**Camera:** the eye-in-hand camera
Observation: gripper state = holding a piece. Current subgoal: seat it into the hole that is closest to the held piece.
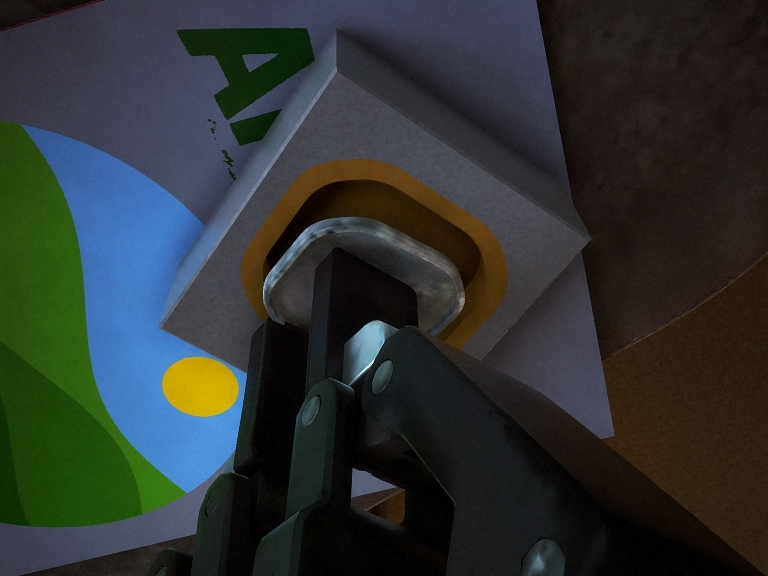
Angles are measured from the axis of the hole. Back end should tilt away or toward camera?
toward
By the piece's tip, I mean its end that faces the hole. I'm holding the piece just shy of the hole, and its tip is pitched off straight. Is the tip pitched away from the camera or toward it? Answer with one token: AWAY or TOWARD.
TOWARD
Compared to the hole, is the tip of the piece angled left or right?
Left.
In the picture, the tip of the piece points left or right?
left
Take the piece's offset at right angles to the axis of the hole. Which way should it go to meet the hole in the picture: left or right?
Right
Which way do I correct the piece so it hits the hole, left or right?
right
